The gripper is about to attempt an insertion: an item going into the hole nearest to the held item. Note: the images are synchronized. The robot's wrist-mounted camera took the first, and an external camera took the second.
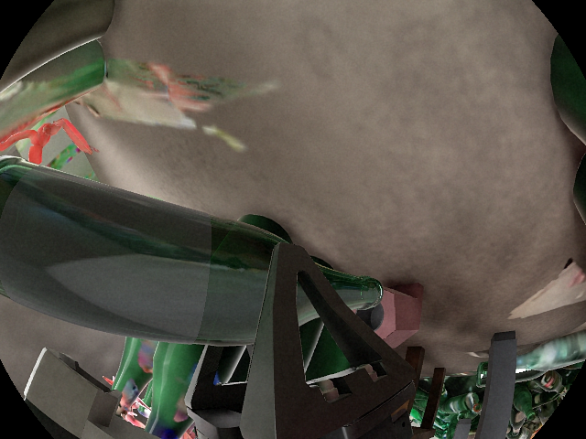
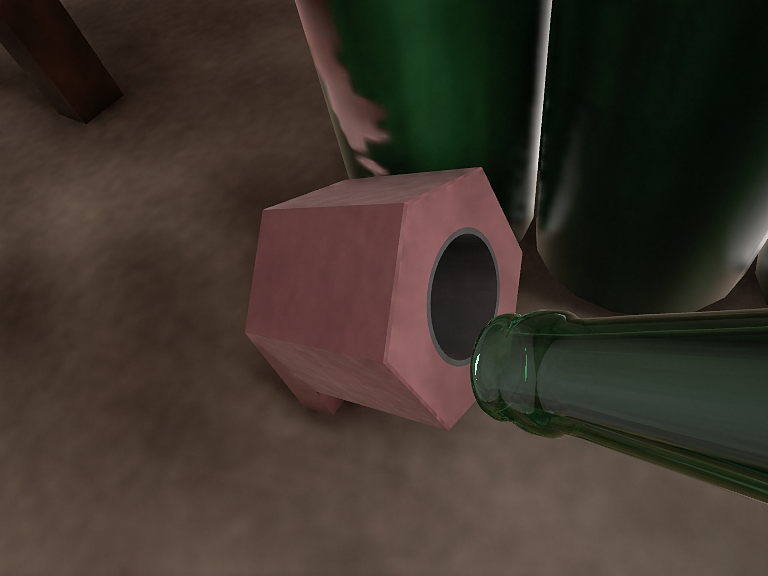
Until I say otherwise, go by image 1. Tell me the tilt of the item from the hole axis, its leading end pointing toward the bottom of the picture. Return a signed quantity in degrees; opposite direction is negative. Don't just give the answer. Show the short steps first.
Leading end at [371, 292]
50 mm back along its center line: [333, 292]
If it were straight, that would be at [331, 282]
The difference has a component of 8.8 px toward the bottom of the picture
At about 1.36 px/mm, that's 8.8 / 1.36 = 6.5 mm
Its tail end leans asin(6.5 / 50) = 7° that way, so its leading end points toward the top of the picture
=> -7
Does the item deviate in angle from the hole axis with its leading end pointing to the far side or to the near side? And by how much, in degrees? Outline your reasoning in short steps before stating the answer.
If it were straight, the item would be seen about 38° from end-on
It's seen about 34° from end-on
Its tail end leans 38 - 34 = 4° to the near side, so its leading end points to the far side
=> Far side, 4°
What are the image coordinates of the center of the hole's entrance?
[368, 315]
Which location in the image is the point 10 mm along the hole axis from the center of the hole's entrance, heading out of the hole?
[361, 314]
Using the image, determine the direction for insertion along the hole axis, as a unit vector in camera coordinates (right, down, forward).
[0.82, 0.36, 0.45]
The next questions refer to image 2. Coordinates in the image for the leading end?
[499, 365]
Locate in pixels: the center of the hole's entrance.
[467, 297]
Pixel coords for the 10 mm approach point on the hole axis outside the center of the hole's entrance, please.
[505, 300]
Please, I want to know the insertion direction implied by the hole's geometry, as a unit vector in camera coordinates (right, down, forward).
[-0.76, -0.07, 0.64]
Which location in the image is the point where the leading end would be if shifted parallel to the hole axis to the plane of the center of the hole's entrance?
[486, 363]
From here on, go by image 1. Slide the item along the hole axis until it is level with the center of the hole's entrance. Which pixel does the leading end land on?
[374, 293]
